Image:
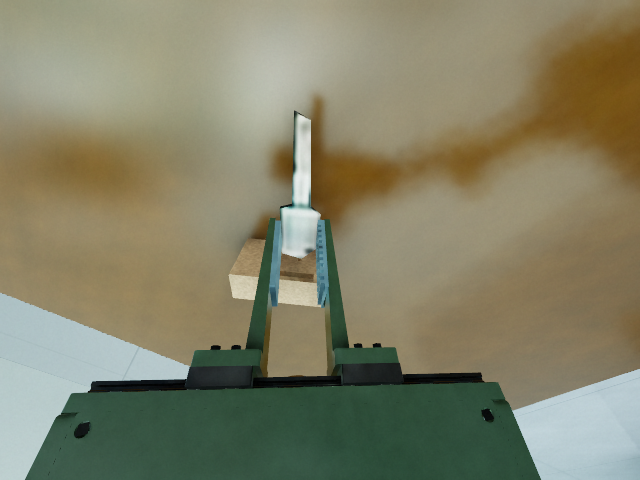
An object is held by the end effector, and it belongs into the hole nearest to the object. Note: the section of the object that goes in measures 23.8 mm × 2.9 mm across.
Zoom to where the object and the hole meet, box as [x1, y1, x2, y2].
[170, 140, 390, 360]
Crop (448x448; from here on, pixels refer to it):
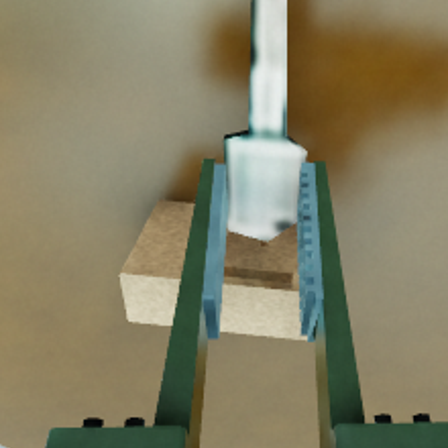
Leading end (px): [262, 238]
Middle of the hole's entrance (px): [256, 274]
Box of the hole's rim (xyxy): [218, 266, 293, 283]
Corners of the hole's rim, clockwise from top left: [221, 266], [293, 273], [291, 283], [218, 275]
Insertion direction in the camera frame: [-0.06, 0.81, 0.59]
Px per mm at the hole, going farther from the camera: 2.0
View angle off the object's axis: 50°
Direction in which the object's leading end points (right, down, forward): [-0.06, 0.81, 0.59]
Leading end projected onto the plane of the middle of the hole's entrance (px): [261, 275]
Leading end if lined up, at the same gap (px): [256, 238]
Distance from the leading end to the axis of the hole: 2.0 mm
